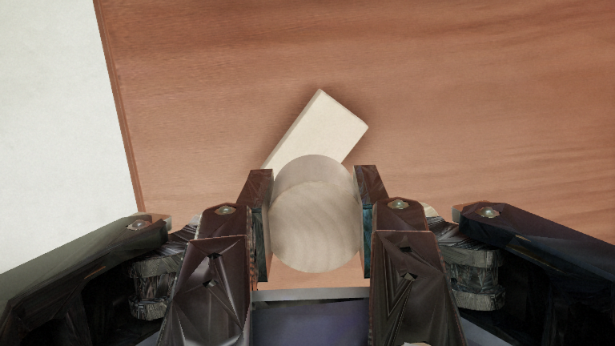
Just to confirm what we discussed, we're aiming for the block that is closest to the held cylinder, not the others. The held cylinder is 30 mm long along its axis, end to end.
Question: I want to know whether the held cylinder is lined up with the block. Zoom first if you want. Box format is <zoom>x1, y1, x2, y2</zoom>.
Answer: <zoom>170, 0, 440, 270</zoom>
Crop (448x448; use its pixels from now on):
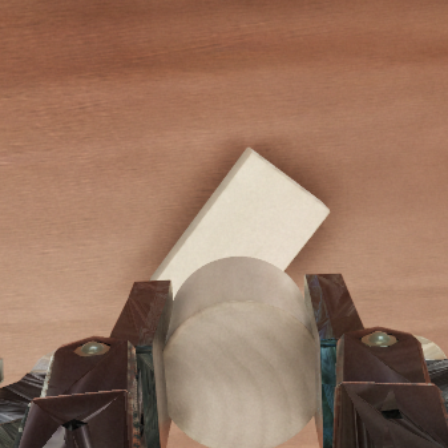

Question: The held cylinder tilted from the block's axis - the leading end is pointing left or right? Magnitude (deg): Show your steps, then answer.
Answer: Leading end at (238, 321)
20 mm back along its center line: (239, 358)
If it were straight, that would be at (247, 359)
The difference has a component of 7.6 px left
At about 5.47 px/mm, that's 7.6 / 5.47 = 1.4 mm
Its back end leans asin(1.4 / 20) = 4° that way, so its leading end points right
Answer: Right, 4 deg

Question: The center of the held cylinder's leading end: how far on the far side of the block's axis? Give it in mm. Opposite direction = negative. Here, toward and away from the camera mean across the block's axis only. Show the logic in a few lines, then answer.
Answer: Leading end at (238, 321), block at (229, 264)
Gap along the axis ≈ 64.8 mm
Pushed straight on, it lands at (221, 244)
Its miss has a component of 21.3 px towards the camera
Scale that way ≈ 3.32 px/mm
Offset = 21.3 / 3.32 = 6.4 mm
Answer: -6.4

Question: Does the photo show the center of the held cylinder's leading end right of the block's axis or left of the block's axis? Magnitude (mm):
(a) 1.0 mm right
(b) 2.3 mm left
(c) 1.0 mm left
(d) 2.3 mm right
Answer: c
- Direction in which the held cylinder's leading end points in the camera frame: [0.01, -0.29, 0.96]
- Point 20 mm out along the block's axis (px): (234, 285)
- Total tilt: 4 deg
